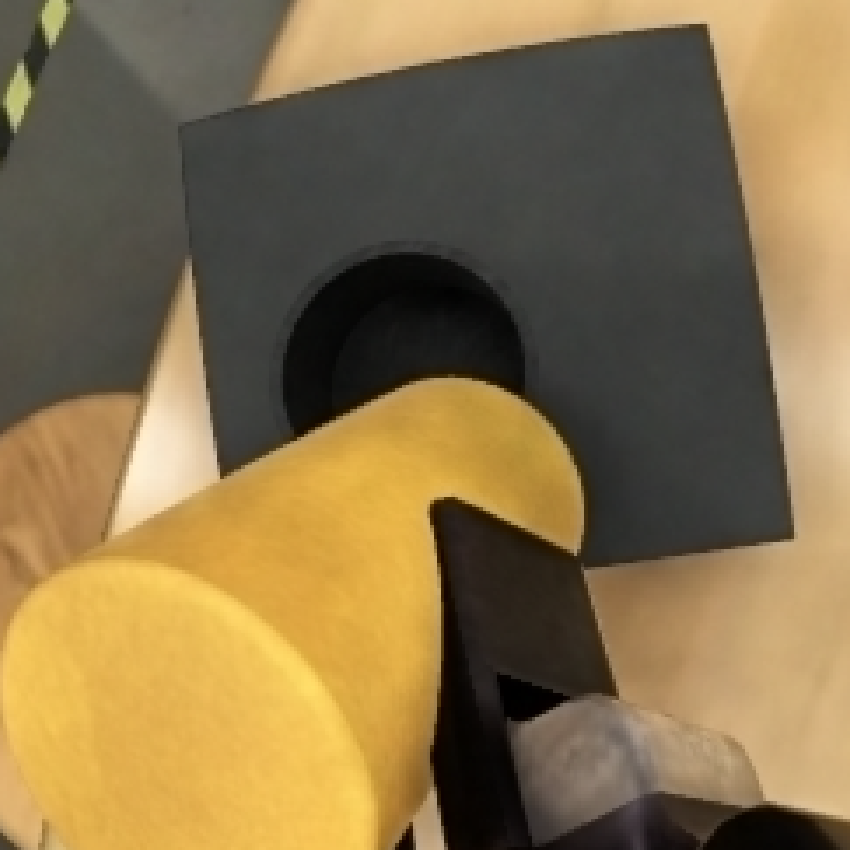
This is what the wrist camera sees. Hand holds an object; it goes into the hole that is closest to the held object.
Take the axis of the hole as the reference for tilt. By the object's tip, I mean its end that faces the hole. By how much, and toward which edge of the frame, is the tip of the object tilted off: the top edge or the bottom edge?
15° toward the top edge
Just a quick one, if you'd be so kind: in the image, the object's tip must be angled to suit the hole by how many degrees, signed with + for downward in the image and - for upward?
+15°
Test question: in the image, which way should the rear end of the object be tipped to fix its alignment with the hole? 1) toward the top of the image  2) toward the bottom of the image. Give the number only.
1
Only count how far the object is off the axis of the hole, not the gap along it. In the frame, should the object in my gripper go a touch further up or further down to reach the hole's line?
up
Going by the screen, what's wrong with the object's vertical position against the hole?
It's low
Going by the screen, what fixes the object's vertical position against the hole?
Bring it higher
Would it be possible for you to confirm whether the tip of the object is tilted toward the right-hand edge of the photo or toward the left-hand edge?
It is tilted toward the right-hand edge.
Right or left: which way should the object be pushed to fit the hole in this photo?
It should be pushed to the left.
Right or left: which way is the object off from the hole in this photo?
It's off to the right.
